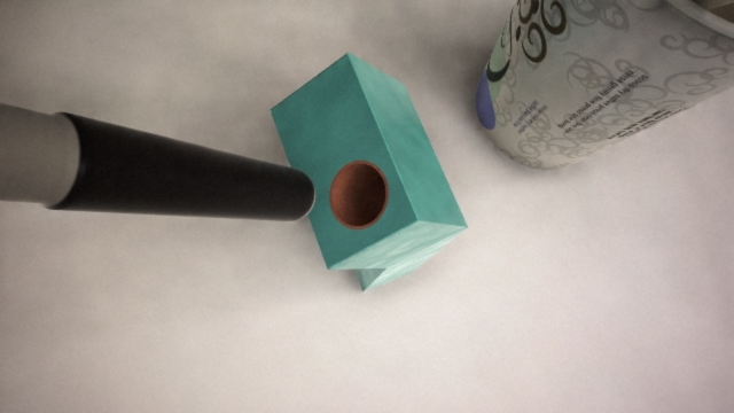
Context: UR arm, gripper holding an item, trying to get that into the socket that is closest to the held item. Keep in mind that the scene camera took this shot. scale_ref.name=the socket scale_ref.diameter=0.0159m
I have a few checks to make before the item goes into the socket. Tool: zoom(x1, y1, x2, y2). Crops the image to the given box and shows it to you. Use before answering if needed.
zoom(180, 80, 490, 390)
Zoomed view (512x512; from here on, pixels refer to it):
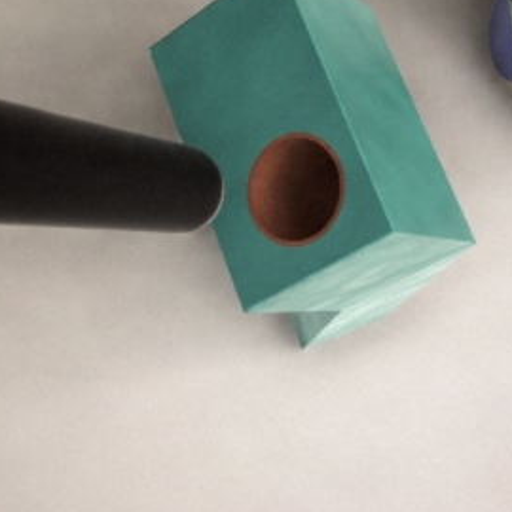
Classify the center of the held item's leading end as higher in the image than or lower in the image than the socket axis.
lower
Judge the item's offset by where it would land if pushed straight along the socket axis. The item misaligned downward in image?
Yes
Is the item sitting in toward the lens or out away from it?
in
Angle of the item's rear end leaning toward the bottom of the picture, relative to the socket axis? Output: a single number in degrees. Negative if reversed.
0
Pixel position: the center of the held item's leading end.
(197, 191)
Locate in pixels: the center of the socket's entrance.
(294, 189)
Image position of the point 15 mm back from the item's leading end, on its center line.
(115, 179)
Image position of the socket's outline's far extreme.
(252, 182)
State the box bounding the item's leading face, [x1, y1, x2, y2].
[166, 151, 229, 231]
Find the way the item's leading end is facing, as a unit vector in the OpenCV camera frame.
[0.50, 0.07, 0.86]
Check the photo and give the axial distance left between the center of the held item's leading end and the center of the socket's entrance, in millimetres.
28.3
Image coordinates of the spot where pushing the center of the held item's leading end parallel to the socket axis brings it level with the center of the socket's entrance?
(312, 209)
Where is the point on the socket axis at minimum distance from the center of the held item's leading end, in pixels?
(177, 167)
